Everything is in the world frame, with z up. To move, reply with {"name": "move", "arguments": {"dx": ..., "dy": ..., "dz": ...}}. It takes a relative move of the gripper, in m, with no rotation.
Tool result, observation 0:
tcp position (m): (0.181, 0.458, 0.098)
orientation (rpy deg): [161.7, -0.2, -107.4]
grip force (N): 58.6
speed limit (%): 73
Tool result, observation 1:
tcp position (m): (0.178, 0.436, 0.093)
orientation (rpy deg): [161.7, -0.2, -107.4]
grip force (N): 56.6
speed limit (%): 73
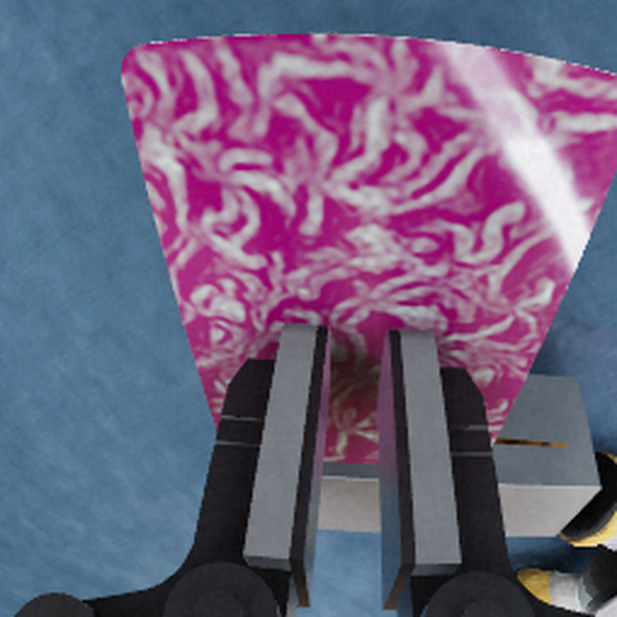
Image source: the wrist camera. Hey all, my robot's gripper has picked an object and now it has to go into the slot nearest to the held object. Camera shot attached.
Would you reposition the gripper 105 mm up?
{"name": "move", "arguments": {"dx": 0.000, "dy": 0.000, "dz": 0.105}}
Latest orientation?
[161.7, -0.2, -107.4]
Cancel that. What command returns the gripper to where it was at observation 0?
{"name": "move", "arguments": {"dx": 0.003, "dy": 0.022, "dz": 0.005}}
